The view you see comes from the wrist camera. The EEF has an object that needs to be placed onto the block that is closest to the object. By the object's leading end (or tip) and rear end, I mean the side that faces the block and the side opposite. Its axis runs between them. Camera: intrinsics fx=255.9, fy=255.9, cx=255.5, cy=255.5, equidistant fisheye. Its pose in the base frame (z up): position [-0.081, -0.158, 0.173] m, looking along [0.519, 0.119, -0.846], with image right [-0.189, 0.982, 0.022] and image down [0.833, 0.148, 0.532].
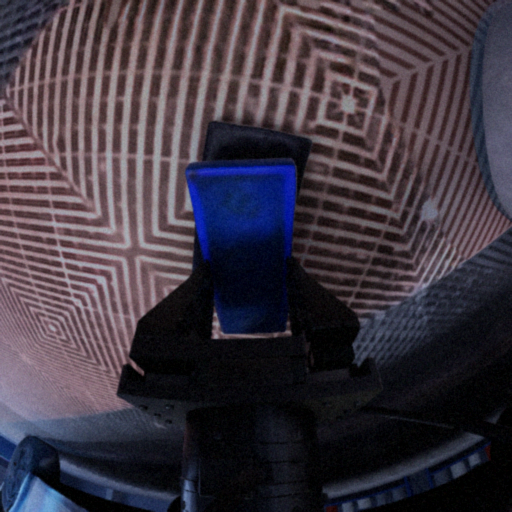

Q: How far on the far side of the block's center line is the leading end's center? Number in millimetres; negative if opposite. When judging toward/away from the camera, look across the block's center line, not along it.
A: +13.8
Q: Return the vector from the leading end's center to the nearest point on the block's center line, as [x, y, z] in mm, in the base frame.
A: [-12.9, -7.8, 0.0]
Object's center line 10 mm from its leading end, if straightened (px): (248, 270)
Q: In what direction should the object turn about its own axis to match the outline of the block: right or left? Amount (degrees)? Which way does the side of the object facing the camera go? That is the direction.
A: 14° right
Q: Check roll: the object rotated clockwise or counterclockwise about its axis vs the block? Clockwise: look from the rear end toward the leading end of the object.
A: Counterclockwise
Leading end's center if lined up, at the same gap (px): (240, 243)
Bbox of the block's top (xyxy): [190, 120, 313, 314]
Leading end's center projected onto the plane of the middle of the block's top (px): (248, 252)
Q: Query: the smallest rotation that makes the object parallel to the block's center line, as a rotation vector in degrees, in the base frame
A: [1, -8, 0]
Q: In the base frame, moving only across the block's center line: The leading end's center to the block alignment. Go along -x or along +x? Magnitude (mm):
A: 12.9 mm -x
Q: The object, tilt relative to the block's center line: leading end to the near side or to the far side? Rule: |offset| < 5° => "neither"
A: Near side
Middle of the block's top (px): (241, 234)
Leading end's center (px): (248, 262)
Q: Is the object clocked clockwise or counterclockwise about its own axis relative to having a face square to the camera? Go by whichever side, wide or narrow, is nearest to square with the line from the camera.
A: Counterclockwise
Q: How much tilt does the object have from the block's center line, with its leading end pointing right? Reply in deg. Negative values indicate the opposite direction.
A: 0
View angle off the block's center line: 27°
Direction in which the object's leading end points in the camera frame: [-0.02, -0.65, 0.76]
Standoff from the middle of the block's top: 13.0 mm
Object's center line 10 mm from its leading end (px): (248, 272)
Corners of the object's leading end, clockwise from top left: (187, 162), (293, 155), (285, 321), (222, 324)
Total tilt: 9°
